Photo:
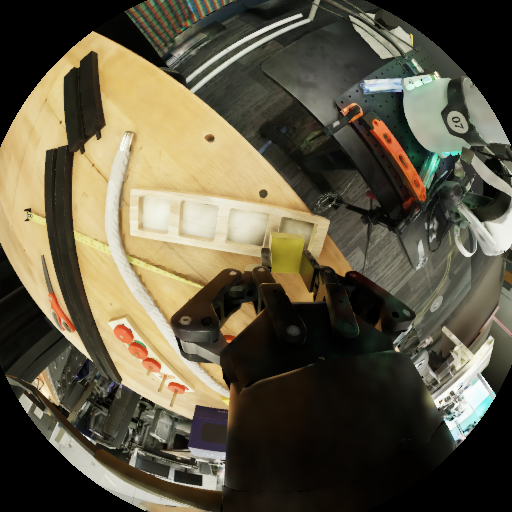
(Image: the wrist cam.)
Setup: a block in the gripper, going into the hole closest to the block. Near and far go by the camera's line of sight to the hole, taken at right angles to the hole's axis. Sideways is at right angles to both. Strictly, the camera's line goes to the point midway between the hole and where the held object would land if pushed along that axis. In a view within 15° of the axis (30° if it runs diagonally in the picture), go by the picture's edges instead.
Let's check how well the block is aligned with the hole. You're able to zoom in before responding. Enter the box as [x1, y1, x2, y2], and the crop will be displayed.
[210, 180, 330, 300]
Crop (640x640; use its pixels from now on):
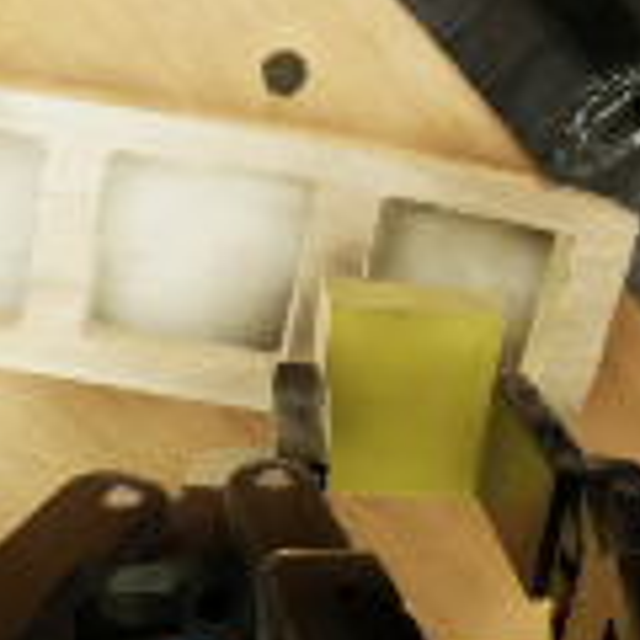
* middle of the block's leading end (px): [391, 371]
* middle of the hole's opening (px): [458, 311]
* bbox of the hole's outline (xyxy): [337, 192, 579, 419]
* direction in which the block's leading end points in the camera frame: [-0.03, -0.37, 0.93]
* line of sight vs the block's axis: 22 degrees
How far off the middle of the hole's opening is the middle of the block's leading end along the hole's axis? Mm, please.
Unclear at this size: about 3 to 23 mm. A closer look would help.
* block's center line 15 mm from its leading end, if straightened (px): [405, 404]
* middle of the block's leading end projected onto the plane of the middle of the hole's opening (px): [376, 337]
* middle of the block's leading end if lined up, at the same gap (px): [481, 342]
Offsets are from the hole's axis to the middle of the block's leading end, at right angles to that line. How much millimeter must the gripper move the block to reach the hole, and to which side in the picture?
16.2 mm to the right
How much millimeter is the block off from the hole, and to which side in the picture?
16.2 mm to the left
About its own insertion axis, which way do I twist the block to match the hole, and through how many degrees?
Clockwise, through 7 degrees.
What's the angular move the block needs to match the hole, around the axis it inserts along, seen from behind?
7 degrees clockwise
